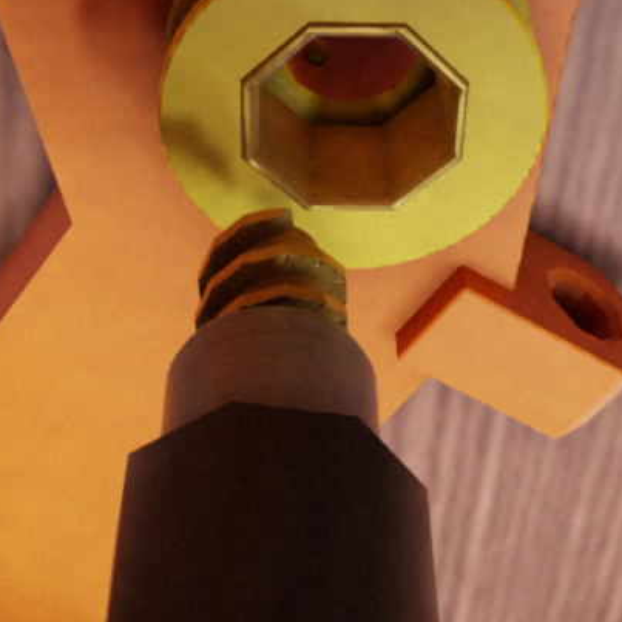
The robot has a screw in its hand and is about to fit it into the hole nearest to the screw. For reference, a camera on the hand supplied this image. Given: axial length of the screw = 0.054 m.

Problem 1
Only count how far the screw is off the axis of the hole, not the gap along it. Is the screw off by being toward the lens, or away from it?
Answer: Away from the lens, 6.5 mm.
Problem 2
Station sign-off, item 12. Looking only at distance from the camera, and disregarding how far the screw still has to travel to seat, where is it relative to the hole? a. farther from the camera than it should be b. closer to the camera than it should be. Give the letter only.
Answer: a
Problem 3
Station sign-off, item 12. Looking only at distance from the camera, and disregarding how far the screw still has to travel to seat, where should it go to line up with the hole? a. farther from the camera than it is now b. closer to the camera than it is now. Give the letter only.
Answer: b
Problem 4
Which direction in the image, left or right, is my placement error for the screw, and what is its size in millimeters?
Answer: Left, 7.1 mm
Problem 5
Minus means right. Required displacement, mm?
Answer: -7.1 mm
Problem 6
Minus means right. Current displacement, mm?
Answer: 7.1 mm
